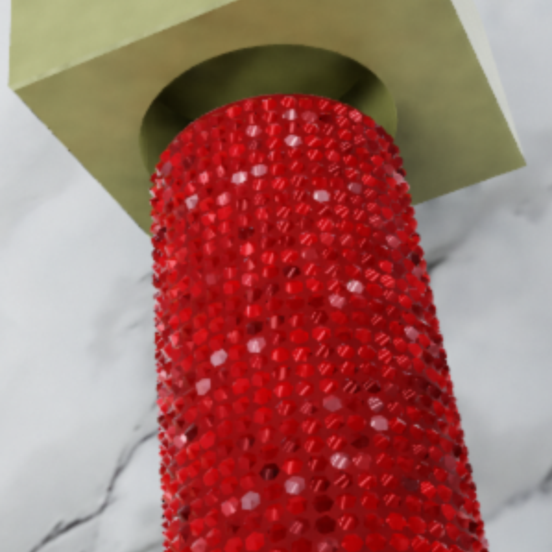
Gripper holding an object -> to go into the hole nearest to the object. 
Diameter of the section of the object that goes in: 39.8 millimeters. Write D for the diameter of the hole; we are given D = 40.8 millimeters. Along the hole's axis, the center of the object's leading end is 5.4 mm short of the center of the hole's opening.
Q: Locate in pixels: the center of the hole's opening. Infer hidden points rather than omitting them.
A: (269, 137)

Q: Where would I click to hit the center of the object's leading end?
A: (275, 172)

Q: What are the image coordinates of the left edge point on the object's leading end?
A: (155, 188)

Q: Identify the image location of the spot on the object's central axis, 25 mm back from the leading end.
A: (292, 304)

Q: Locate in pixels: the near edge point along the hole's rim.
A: (256, 45)

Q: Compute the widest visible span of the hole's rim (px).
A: 259

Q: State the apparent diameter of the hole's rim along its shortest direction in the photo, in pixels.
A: 171

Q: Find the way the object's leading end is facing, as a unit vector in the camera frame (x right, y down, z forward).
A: [-0.11, -0.76, 0.64]

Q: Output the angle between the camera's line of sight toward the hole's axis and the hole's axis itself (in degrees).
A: 49.0

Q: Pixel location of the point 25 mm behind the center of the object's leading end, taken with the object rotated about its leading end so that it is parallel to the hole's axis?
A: (294, 305)

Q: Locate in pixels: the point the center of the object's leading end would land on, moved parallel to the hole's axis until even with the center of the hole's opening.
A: (271, 146)

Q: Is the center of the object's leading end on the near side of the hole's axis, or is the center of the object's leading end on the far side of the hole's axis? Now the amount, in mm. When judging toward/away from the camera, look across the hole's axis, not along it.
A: 2.2 mm to the far side

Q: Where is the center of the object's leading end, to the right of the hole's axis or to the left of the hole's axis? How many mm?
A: 0.2 mm right
